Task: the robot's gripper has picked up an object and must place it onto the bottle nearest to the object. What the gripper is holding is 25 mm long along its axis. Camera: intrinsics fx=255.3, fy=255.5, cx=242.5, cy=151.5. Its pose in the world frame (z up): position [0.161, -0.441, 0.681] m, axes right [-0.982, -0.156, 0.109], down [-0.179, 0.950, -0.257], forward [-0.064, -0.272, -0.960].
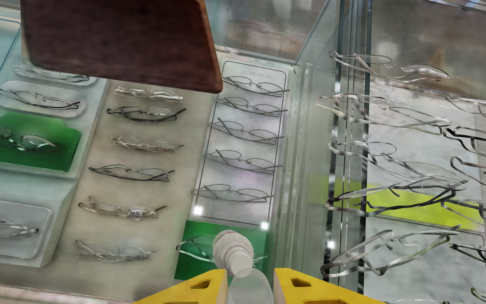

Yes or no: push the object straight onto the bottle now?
No. Tilt the object's rear end 8° right and 4° down in the image, pivoting on its leading end. Move the object 0.004 m up in the image. Then guide it straight on.
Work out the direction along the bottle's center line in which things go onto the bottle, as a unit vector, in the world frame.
[0.00, 0.00, -1.00]
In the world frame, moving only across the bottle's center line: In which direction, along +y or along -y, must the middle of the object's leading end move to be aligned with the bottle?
-y
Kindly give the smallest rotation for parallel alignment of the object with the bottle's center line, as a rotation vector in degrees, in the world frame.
[-3, -8, 0]
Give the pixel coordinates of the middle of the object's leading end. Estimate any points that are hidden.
(250, 289)
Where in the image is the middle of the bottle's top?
(241, 265)
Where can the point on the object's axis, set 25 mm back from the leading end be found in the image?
(249, 302)
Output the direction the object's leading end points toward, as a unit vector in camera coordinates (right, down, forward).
[0.03, 0.33, 0.94]
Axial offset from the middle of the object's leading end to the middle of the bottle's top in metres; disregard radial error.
Hard to tell when looking along the axis: probably 0.027 to 0.043 m. A side view would help.
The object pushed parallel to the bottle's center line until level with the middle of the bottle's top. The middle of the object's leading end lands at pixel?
(241, 273)
